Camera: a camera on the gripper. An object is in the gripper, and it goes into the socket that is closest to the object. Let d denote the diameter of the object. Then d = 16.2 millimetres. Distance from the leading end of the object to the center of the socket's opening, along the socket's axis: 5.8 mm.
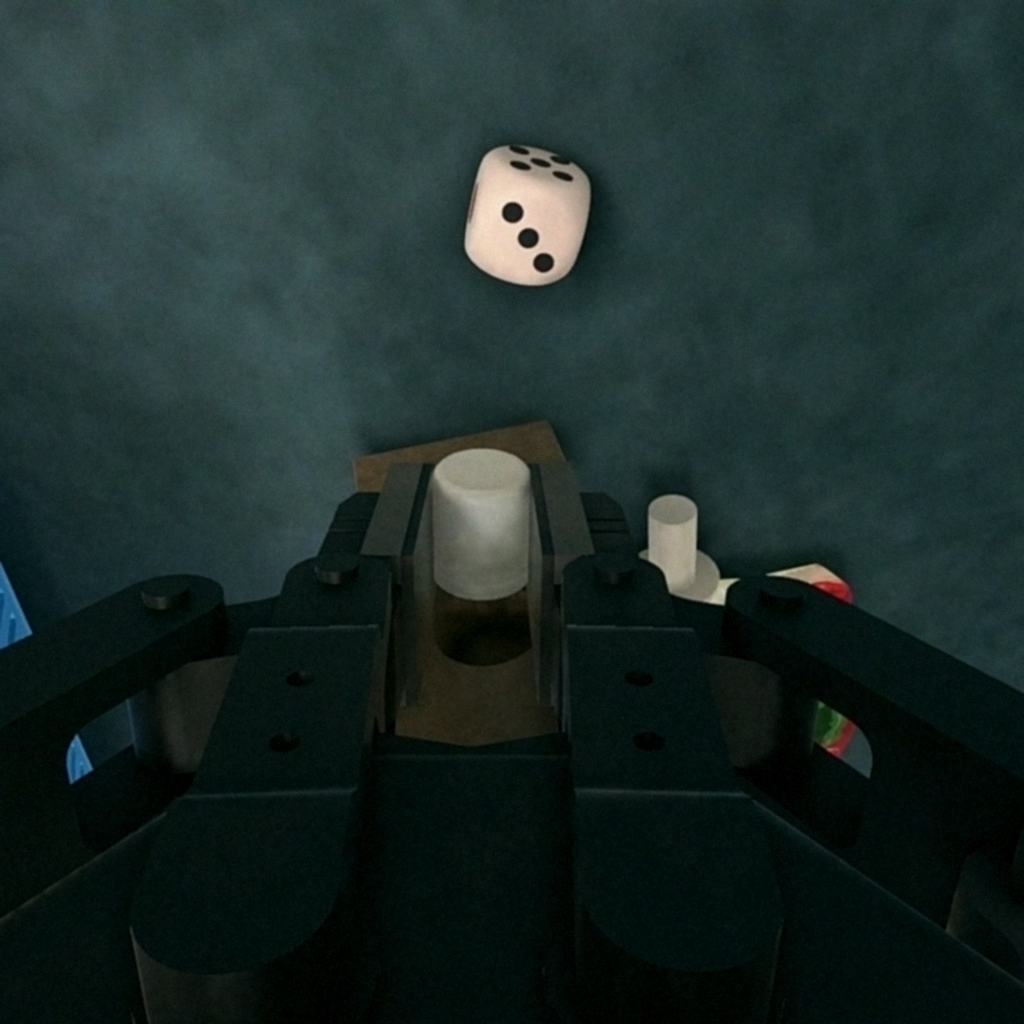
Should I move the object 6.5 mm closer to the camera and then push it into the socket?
No. Tilt the object's back end 7° left and 5° closer to the camera, pivoting on its leading end. Then make that move, and guide it straight in.
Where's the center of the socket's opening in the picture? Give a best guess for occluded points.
(487, 623)
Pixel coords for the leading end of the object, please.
(481, 569)
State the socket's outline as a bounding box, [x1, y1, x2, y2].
[431, 584, 544, 665]
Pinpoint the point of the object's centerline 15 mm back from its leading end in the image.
(481, 490)
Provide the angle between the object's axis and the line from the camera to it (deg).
53°
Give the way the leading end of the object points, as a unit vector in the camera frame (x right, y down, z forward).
[-0.02, 0.83, 0.55]
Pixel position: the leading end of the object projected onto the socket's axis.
(483, 597)
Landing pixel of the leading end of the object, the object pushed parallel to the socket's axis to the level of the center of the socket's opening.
(486, 594)
